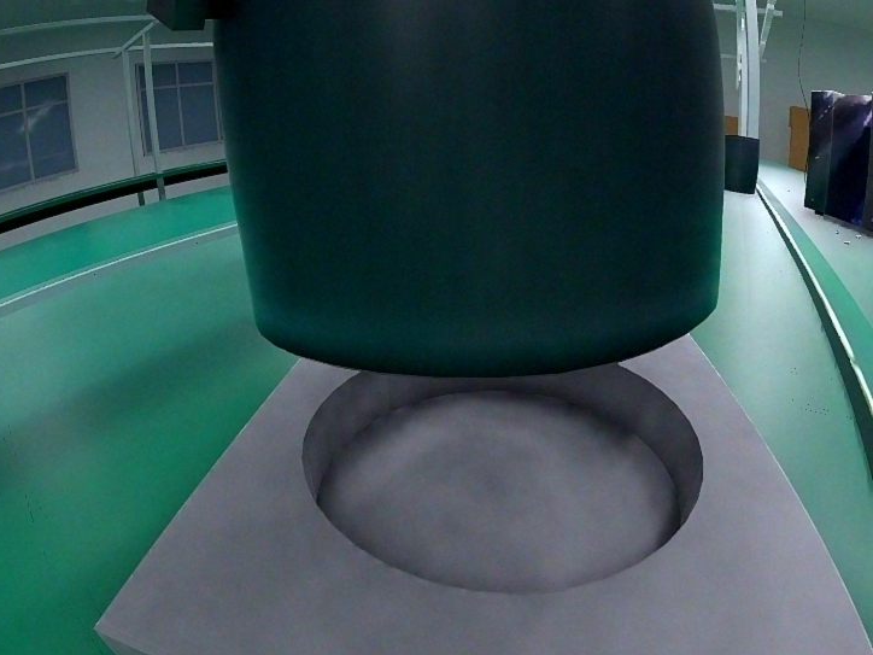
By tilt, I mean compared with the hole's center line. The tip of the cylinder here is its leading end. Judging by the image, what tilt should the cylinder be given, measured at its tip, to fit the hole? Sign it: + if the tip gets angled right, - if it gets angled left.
-3°
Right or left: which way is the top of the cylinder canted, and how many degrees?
Left, 3 degrees
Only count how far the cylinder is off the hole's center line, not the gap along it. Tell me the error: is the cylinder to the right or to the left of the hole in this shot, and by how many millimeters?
To the left, 4 millimeters
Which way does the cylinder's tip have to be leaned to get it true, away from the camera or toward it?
Away
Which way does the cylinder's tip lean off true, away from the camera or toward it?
Toward
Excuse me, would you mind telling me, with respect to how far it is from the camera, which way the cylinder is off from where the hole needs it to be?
Too far from the camera
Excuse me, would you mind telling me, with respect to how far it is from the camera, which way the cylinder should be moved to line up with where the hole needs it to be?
Nearer the camera
